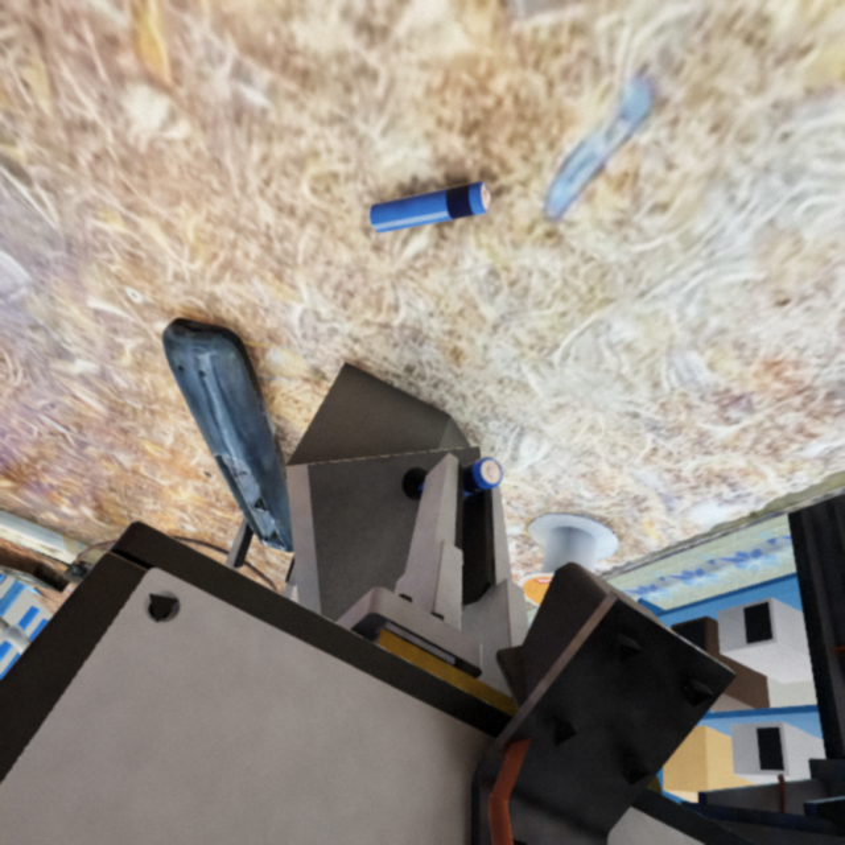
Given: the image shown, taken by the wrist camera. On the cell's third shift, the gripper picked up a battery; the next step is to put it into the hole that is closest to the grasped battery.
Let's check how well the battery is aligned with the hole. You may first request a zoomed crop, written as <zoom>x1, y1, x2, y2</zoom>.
<zoom>370, 420, 510, 560</zoom>
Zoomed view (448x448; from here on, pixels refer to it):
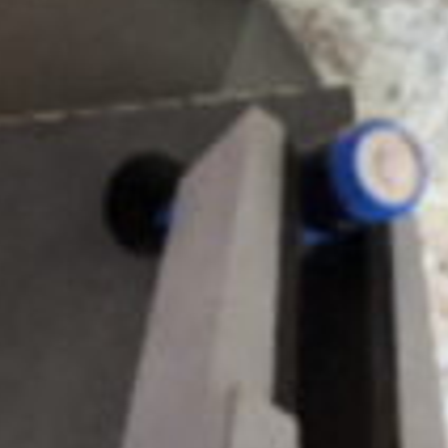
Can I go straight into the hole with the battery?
No. Tilt the battery's rear end 12 degrees down in the image and 2 degrees closer to the camera, pivoting on its leading end. Move the battery 3.8 mm up in the image and 3.2 mm closer to the camera. Then push it straight in.
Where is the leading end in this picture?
[189, 238]
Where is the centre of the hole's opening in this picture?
[152, 205]
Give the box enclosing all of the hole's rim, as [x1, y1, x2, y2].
[104, 152, 199, 259]
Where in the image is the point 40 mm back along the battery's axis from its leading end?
[379, 169]
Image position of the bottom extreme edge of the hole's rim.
[150, 259]
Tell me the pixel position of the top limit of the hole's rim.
[155, 152]
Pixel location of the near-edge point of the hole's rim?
[104, 202]
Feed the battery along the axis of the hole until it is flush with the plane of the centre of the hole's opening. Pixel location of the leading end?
[174, 237]
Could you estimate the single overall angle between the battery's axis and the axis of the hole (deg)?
12 degrees
